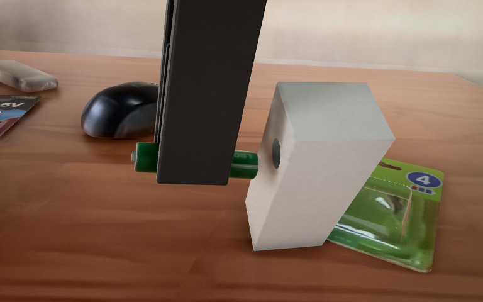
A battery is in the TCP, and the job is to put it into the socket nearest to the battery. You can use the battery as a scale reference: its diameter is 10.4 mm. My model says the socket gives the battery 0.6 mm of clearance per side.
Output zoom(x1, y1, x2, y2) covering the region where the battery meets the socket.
zoom(200, 120, 300, 220)
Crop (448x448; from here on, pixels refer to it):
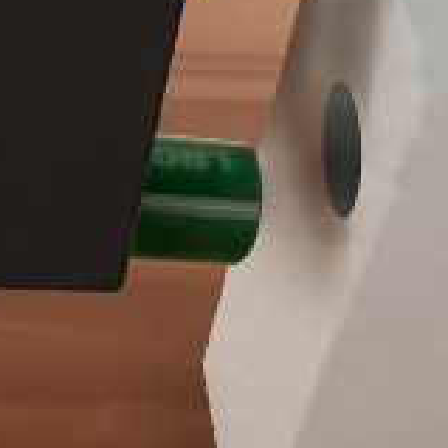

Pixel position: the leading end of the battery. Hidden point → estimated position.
(242,203)

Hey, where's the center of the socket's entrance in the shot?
(341,149)

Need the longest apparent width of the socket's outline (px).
138

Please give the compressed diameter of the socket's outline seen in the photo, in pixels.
39

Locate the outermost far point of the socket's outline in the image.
(322,151)

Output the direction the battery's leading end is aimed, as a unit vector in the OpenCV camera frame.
[0.94, 0.08, 0.32]

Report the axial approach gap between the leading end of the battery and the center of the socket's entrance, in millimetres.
8

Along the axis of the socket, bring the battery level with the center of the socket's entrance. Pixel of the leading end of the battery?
(334,200)

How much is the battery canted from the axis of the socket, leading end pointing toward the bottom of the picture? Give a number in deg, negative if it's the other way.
+6.2

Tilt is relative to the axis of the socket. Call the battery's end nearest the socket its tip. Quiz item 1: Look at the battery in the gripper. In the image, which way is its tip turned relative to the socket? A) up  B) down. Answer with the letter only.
B

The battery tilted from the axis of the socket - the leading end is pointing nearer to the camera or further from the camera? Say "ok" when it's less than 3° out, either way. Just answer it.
further

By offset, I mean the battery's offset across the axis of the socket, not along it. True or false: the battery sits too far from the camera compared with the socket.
True

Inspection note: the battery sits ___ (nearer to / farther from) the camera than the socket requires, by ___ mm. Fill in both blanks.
Farther from, 3 mm
